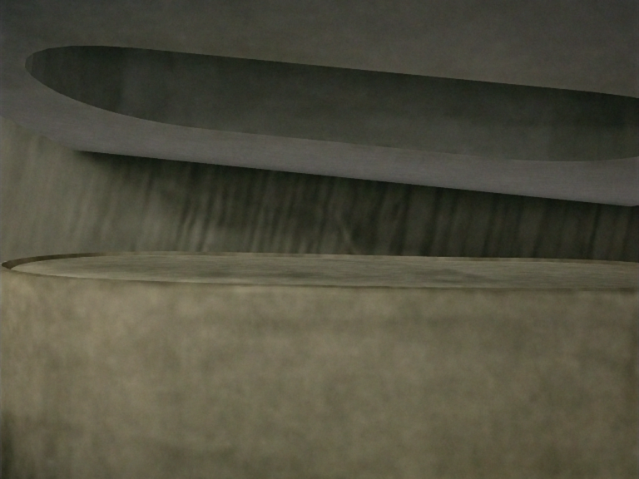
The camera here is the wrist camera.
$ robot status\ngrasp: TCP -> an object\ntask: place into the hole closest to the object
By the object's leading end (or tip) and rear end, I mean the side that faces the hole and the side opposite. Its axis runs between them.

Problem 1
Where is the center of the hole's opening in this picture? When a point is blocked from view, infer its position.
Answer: [356, 115]

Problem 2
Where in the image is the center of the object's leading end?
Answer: [358, 263]

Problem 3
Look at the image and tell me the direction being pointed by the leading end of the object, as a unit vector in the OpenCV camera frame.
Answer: [0.01, -1.00, -0.05]

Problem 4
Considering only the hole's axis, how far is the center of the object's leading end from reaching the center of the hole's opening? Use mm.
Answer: 17.2 mm

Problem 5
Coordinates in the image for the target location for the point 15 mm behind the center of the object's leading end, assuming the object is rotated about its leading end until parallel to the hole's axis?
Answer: [343, 409]

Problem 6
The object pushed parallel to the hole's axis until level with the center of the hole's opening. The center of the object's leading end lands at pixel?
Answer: [375, 99]

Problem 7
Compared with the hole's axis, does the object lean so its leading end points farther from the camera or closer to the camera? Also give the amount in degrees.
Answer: 6° closer

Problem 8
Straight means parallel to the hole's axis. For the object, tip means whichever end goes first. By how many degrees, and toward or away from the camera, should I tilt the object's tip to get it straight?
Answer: 6 degrees, away from the camera.

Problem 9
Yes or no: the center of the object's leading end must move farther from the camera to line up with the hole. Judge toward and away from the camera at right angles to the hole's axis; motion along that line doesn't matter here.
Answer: yes

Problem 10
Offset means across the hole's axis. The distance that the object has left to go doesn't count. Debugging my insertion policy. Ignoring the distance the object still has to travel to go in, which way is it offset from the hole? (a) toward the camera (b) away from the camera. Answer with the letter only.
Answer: a

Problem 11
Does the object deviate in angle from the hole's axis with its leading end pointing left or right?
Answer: left

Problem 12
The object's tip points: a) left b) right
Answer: a

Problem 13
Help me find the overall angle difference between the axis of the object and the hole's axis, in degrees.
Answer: 8
